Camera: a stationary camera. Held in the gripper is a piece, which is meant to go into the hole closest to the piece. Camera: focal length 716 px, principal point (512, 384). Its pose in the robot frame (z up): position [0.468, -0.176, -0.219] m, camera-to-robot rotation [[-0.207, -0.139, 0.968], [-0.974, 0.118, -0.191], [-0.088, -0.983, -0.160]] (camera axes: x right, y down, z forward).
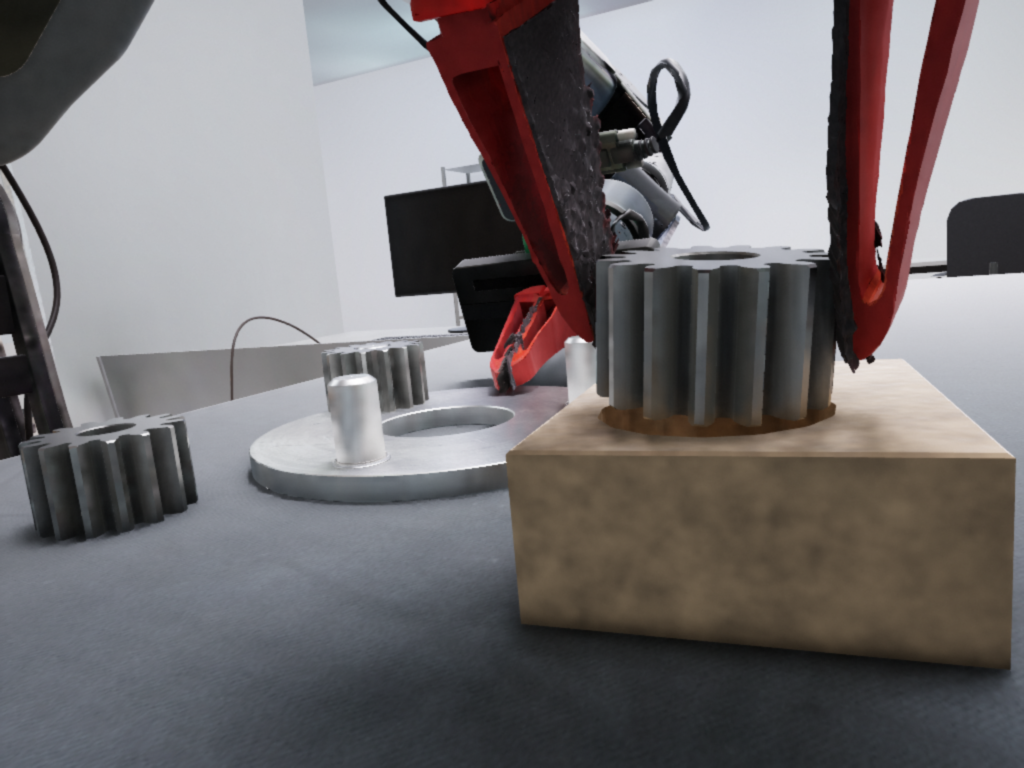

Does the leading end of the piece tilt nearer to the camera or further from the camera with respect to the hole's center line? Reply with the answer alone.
further
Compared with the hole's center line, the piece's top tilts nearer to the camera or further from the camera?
nearer
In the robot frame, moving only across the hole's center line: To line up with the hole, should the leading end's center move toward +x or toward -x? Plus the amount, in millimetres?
+x, 1.9 mm
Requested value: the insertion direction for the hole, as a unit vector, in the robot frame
[0.00, 0.00, -1.00]
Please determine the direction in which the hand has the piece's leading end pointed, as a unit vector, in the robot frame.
[0.12, 0.02, -0.99]
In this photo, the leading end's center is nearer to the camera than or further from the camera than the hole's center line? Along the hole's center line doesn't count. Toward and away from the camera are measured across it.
nearer
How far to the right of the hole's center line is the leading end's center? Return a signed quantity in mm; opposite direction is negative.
-0.3
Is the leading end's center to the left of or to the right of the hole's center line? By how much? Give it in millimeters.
left, 0.3 mm
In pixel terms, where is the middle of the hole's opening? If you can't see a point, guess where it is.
(712, 408)
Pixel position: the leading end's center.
(709, 391)
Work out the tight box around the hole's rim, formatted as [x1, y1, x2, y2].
[598, 387, 836, 437]
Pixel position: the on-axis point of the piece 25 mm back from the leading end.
(714, 257)
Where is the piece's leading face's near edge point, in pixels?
(710, 428)
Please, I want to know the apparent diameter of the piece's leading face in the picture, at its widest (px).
235 px
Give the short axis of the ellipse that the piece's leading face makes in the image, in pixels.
63 px
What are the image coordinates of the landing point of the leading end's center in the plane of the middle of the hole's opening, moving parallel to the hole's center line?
(710, 411)
